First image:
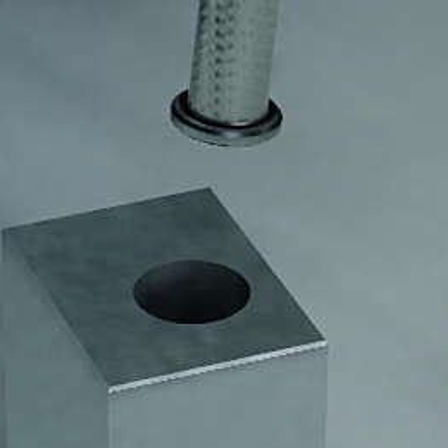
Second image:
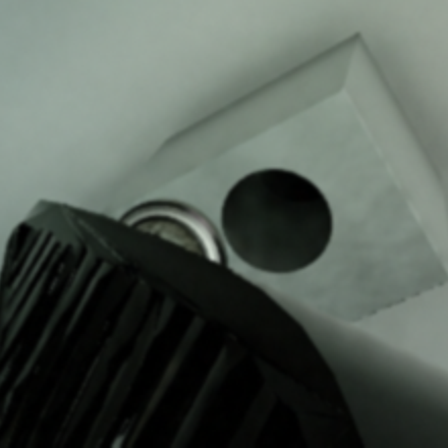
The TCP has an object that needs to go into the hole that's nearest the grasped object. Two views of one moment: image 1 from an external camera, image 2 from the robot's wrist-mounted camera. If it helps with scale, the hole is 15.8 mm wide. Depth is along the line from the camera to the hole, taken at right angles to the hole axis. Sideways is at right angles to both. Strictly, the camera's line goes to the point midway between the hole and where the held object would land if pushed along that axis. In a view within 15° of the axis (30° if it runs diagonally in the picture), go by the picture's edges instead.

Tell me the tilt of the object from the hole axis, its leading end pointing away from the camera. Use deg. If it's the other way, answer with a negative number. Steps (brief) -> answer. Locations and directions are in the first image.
Leading end at [225, 122]
10 mm back along its center line: [233, 55]
If it were straight, that would be at [226, 56]
The difference has a component of 2.4 px away from the camera
At about 3.71 px/mm, that's 2.4 / 3.71 = 0.6 mm
Its tail end leans asin(0.6 / 10) = 3° that way, so its leading end points toward the camera
=> -3

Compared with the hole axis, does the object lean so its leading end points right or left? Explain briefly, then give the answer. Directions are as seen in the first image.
Leading end at [225, 122]
10 mm back along its center line: [233, 55]
If it were straight, that would be at [226, 56]
The difference has a component of 7.5 px right
At about 7.56 px/mm, that's 7.5 / 7.56 = 1.0 mm
Its tail end leans asin(1.0 / 10) = 6° that way, so its leading end points left
=> Left

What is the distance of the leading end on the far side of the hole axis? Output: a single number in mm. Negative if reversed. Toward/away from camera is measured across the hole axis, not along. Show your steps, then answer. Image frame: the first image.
The first image: leading end at [225, 122], hole at [191, 291]
The second image: leading end at [169, 257], hole at [276, 222]
Let g be the gap along the axis, d the offset away from the first image's camera, and s the offset to the right in the first image
s ≈ 4.4 mm
In the first image it looks 22.7 mm out along the axis: 0.84 g + 0.54 d = 22.7
In the second image it looks -10.6 mm across the axis (right is positive): -0.89 d - 0.46 s = -10.6
Solving: g = 20.8 mm, d = 9.6 mm
=> 9.6

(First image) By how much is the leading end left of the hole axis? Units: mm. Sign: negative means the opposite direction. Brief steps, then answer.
Leading end at [225, 122], hole at [191, 291]
Gap along the axis ≈ 20.7 mm
Pushed straight in, it lands at [224, 253]
Its miss has a component of 32.1 px right
Scale that way ≈ 7.37 px/mm
Offset = 32.1 / 7.37 = 4.4 mm
=> -4.4

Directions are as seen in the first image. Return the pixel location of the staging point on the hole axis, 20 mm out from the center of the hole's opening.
[192, 164]

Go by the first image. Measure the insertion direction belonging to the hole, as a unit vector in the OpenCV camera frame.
[0.00, 0.83, 0.56]

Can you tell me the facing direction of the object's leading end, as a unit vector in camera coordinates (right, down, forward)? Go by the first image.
[-0.10, 0.86, 0.50]

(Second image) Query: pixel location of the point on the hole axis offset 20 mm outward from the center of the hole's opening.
[253, 282]

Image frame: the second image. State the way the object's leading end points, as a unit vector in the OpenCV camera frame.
[0.32, -0.20, 0.93]

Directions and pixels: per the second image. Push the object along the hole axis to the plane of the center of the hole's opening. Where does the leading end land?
[204, 199]

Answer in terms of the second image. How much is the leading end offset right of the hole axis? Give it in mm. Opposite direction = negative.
-10.5

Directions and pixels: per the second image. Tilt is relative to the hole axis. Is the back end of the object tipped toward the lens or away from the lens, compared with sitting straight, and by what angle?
Toward the lens, 3°

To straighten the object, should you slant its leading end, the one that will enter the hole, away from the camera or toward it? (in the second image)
toward
